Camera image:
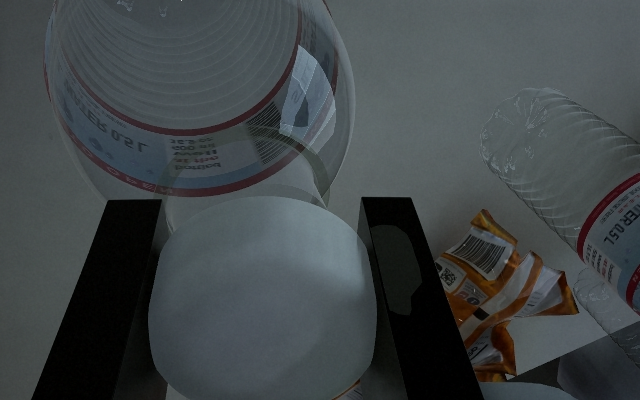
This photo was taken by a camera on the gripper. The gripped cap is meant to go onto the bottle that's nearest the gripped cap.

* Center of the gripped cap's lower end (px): (266, 281)
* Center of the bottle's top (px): (258, 248)
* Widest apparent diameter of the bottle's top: 160 px
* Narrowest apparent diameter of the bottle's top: 115 px
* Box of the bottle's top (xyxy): [177, 183, 333, 305]
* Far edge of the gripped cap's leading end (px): (286, 351)
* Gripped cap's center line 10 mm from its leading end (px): (265, 340)
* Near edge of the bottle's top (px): (239, 187)
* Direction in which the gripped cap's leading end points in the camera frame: [-0.07, -0.57, 0.82]
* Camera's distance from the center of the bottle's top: 7.7 cm
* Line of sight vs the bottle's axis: 43°
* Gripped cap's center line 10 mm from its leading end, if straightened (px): (284, 340)
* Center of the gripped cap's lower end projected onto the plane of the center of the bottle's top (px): (256, 251)

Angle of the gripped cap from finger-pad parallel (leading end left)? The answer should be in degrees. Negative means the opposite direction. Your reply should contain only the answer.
0

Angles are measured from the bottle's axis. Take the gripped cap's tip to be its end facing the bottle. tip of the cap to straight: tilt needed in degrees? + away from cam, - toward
-5°

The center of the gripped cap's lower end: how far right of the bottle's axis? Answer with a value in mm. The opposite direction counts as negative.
-0.4

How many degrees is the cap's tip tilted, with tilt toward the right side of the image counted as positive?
12°
